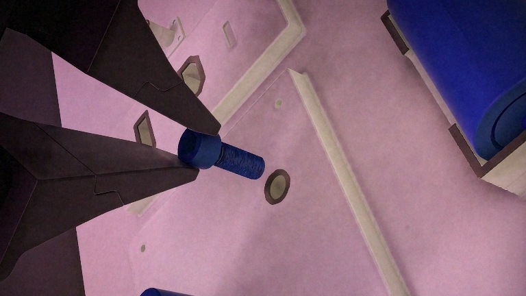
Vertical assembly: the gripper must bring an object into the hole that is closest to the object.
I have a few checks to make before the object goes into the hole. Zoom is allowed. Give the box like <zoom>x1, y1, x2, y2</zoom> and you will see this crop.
<zoom>150, 60, 320, 230</zoom>
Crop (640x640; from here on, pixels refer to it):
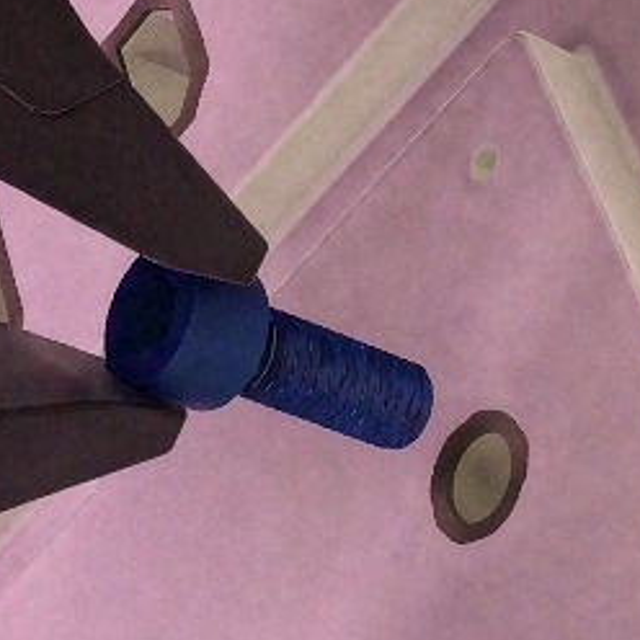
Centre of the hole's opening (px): (478, 476)
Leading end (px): (402, 407)
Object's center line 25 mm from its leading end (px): (179, 329)
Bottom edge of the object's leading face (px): (387, 451)
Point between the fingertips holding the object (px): (192, 345)
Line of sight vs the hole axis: 50 degrees
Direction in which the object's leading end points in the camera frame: [0.74, 0.28, 0.61]
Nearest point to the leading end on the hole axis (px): (381, 444)
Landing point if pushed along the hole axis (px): (499, 440)

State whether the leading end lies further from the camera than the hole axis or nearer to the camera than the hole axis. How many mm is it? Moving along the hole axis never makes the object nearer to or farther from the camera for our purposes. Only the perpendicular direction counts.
Nearer, 1.2 mm

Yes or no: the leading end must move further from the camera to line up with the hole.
Yes

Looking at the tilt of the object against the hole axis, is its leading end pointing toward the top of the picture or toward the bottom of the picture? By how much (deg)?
0 degrees

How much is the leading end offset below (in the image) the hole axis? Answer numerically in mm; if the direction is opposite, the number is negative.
-3.8

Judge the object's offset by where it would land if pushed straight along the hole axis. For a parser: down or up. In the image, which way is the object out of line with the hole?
up

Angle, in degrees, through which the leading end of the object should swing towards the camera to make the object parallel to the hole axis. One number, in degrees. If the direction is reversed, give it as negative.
0
